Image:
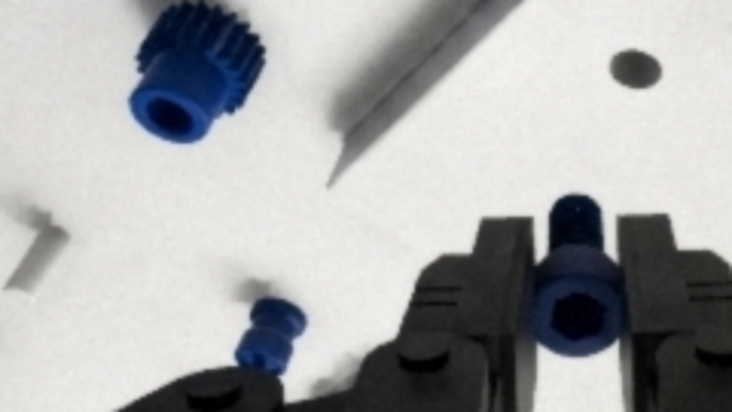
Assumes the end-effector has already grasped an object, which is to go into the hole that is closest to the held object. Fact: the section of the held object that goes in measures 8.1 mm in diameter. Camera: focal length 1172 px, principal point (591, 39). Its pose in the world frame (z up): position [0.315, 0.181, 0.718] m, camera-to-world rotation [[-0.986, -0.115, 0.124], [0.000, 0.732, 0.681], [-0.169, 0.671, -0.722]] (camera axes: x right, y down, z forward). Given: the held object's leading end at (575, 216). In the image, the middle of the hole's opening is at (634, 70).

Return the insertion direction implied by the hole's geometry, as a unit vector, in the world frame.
[0.00, 0.00, -1.00]

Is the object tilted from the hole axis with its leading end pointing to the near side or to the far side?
far side

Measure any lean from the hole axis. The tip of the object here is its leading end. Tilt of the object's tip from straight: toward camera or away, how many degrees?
Away, 26°

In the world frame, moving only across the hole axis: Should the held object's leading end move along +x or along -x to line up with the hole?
-x

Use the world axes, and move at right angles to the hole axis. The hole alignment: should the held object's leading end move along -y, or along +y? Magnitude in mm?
0 mm

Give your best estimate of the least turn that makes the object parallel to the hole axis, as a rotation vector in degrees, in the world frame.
[-25, 10, 0]

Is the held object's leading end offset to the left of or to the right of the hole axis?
left

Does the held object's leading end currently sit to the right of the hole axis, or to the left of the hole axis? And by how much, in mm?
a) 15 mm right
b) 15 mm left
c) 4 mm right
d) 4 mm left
d

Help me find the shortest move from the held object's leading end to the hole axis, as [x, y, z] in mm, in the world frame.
[-4.3, 0.1, 0.0]

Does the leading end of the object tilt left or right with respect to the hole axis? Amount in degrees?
7° left

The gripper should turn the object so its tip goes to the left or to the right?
So the tip goes to the right.

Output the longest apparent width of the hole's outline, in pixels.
52

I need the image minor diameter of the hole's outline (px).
37

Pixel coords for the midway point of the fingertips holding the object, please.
(576, 307)

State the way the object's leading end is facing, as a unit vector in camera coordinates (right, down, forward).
[-0.02, -0.32, 0.95]

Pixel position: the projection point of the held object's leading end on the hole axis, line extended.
(603, 220)

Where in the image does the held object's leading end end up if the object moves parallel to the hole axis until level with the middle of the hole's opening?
(609, 66)

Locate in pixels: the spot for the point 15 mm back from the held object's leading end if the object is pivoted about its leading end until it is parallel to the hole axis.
(556, 299)
